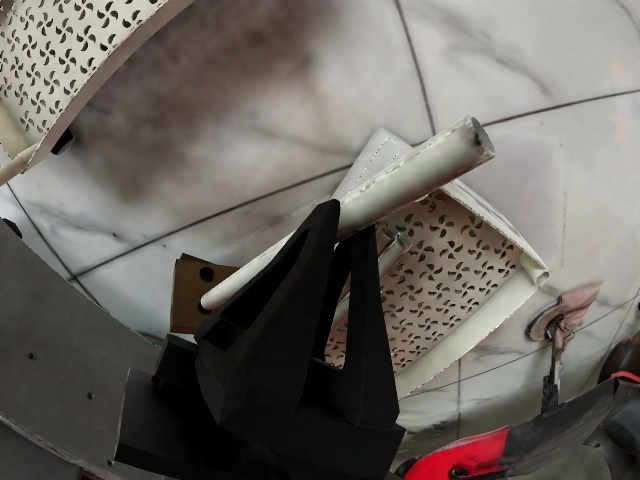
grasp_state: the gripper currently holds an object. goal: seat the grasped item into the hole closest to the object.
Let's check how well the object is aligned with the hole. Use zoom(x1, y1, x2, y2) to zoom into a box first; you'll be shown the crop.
zoom(150, 240, 250, 340)
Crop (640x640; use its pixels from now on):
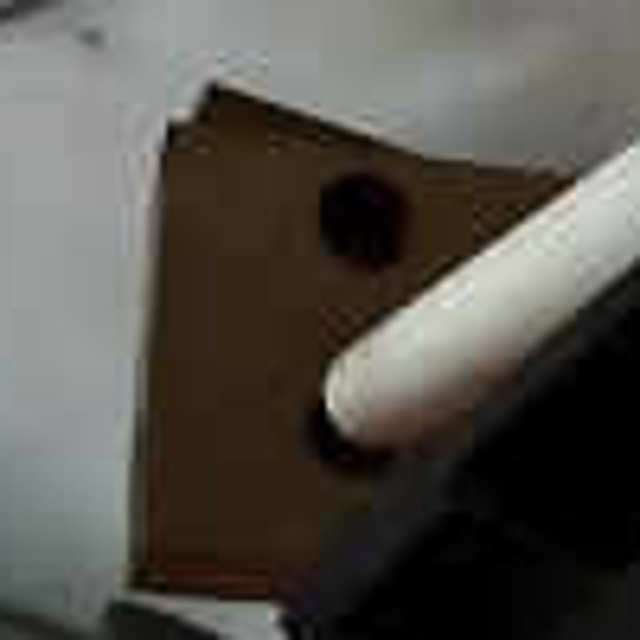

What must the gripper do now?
Swing the object's tail end 7° left and 6° up in the image, pivoting on its leading end. Shift the object 0.1 cm right. Then push it straight in.
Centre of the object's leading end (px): [374, 396]
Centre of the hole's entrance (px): [359, 426]
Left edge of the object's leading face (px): [324, 383]
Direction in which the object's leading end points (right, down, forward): [-0.59, 0.34, 0.73]

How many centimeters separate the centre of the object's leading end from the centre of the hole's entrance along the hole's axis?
Unclear from this far: probably 0 to 2.1 cm. A closer look would help.
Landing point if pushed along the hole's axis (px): [355, 425]
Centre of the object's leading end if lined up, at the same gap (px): [377, 397]
